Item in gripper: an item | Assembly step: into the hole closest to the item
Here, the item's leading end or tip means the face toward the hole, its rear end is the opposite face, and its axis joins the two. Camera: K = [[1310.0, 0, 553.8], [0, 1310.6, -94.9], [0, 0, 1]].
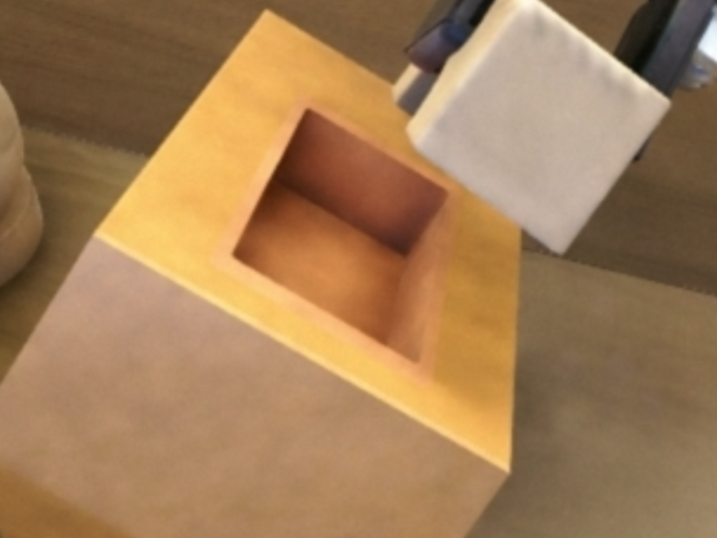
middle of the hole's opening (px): [355, 219]
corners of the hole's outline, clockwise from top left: [307, 106], [449, 191], [418, 365], [229, 256]
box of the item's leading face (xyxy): [388, 92, 562, 258]
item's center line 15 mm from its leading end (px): [516, 95]
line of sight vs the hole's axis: 65°
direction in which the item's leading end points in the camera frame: [-0.60, 0.79, -0.11]
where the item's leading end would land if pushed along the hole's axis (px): [399, 262]
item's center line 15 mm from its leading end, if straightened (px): [510, 95]
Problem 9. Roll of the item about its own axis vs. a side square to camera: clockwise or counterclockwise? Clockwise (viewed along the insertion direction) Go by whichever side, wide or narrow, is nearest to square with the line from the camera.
counterclockwise
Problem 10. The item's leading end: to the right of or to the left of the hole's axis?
right
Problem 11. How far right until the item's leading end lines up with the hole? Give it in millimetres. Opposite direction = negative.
-11
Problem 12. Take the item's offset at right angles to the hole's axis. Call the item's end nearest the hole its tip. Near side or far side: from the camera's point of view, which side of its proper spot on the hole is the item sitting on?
Near side
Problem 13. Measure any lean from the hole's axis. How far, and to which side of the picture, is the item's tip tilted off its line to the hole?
3° to the left
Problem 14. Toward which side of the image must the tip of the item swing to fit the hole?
Right
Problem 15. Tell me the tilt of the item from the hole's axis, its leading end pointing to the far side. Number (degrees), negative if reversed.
-16
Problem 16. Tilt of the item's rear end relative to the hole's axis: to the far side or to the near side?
far side
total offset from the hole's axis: 12 mm
